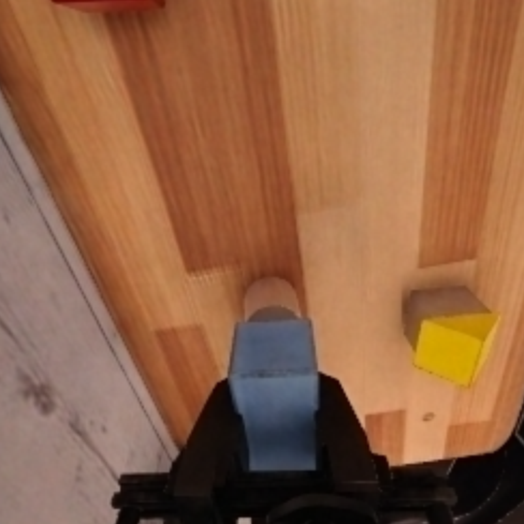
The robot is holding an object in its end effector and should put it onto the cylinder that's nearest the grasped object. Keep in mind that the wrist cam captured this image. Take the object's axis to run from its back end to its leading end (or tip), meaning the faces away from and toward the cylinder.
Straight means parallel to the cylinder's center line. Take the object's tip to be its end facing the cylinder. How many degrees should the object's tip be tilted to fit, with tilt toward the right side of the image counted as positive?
-4.4°

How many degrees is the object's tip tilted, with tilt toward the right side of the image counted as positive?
4.4°
